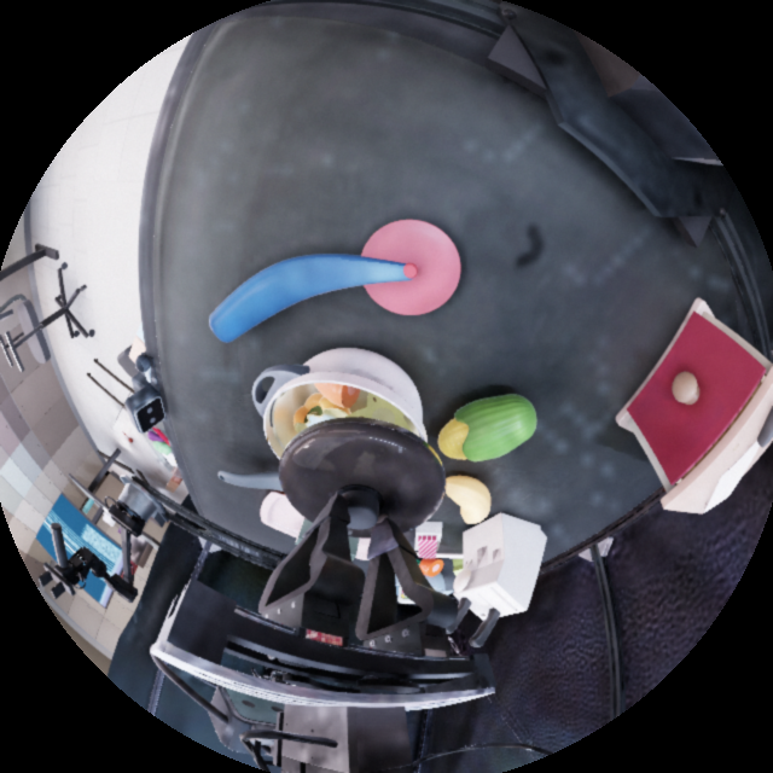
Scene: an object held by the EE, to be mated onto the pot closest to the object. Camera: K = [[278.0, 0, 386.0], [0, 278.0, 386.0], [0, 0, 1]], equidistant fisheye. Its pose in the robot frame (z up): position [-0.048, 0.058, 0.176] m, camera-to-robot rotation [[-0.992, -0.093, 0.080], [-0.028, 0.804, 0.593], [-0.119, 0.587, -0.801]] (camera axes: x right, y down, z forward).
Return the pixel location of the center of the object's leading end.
(361, 485)

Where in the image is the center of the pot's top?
(341, 450)

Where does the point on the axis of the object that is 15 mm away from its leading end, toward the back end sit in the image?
(359, 501)

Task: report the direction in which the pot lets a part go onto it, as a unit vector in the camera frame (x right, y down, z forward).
[0.12, -0.59, 0.80]

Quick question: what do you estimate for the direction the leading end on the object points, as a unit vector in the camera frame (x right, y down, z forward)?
[0.03, -0.45, 0.89]

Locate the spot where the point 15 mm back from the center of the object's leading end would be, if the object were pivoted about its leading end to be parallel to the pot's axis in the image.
(357, 503)

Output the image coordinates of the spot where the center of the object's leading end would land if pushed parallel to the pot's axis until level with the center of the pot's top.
(365, 468)

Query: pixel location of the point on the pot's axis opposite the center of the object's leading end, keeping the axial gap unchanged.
(335, 467)

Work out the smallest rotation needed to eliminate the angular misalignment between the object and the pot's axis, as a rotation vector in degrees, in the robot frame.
[-10, 5, 0]

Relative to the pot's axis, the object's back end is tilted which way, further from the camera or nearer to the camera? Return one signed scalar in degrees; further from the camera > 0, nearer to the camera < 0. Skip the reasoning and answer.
-11

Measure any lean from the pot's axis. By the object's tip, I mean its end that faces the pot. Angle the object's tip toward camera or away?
toward

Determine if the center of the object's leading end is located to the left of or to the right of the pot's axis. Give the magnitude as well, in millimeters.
19.5 mm right

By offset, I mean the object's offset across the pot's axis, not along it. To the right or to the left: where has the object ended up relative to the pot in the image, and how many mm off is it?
To the right, 19.5 mm

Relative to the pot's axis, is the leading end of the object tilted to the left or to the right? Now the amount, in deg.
3 deg left

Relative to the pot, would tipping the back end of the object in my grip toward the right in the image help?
No

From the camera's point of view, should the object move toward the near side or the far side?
Toward the near side.

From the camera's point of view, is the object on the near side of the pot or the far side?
The far side.

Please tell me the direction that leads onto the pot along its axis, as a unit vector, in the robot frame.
[0.00, 0.00, -1.00]
